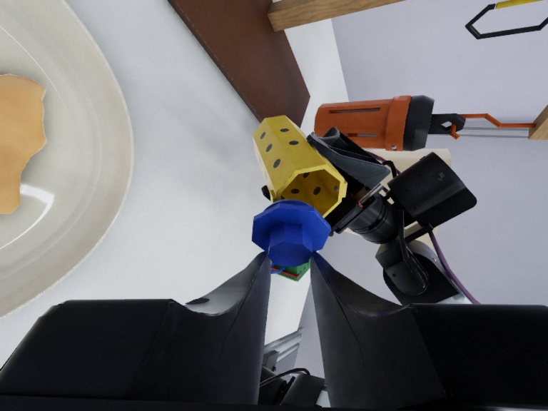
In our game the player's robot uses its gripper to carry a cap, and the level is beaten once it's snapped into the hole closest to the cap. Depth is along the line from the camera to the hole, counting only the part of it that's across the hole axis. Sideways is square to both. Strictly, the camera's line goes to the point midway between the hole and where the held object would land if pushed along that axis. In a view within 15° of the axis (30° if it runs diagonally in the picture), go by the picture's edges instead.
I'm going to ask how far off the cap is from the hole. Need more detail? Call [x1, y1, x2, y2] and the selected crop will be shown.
[220, 110, 380, 270]
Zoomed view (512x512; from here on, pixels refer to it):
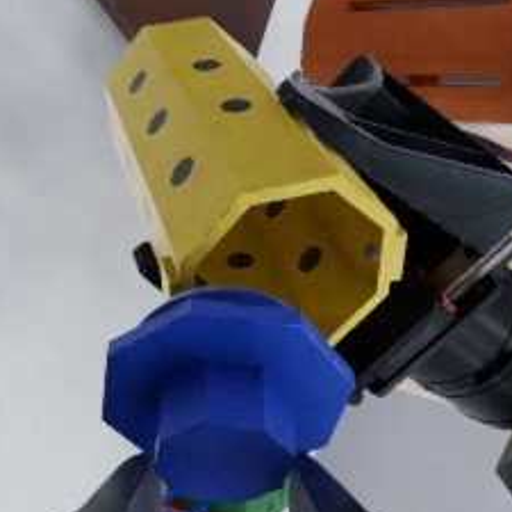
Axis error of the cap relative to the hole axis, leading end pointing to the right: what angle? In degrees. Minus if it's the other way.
16.4
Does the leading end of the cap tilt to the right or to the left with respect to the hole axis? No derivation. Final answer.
Right
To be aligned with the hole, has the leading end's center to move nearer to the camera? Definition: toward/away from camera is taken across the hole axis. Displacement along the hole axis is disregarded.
Yes
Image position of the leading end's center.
[223, 346]
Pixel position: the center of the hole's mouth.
[289, 281]
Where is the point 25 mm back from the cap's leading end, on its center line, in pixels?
[223, 447]
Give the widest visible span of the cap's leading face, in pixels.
175 px
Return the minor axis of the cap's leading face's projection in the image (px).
120 px
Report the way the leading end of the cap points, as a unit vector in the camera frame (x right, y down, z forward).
[0.05, -0.69, 0.72]
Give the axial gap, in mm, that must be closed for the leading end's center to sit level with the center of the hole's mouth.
6.0 mm
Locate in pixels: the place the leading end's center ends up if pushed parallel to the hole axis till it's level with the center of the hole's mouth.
[215, 328]
